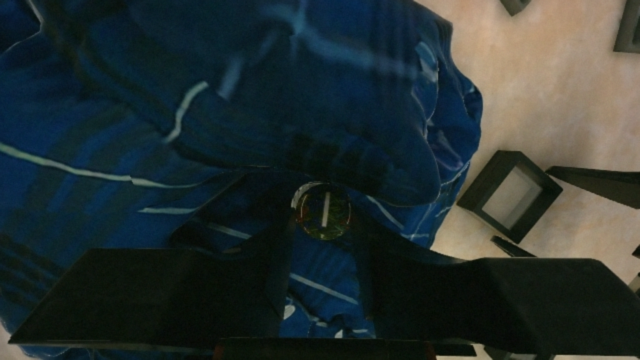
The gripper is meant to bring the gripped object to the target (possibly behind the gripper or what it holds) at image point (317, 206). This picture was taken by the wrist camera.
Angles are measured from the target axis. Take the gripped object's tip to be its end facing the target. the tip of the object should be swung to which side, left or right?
left
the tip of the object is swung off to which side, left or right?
right
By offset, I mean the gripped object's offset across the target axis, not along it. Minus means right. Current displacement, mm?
-5 mm
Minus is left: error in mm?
5 mm
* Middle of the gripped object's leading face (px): [325, 211]
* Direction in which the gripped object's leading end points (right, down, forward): [0.02, -0.20, 0.98]
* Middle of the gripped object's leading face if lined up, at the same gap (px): [318, 212]
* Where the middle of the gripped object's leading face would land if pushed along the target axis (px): [322, 206]
